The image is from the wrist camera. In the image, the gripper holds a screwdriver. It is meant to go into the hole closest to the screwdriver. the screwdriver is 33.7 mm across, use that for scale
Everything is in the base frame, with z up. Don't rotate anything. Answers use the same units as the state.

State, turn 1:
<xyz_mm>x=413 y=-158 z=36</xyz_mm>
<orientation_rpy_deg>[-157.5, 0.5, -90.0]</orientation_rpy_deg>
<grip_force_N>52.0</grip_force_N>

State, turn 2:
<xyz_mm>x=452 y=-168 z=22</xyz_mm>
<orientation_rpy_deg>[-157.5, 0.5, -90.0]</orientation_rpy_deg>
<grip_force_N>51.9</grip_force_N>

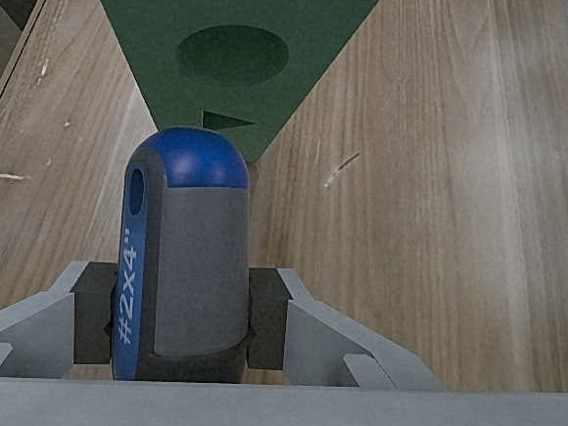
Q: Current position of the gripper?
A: x=452 y=-168 z=22
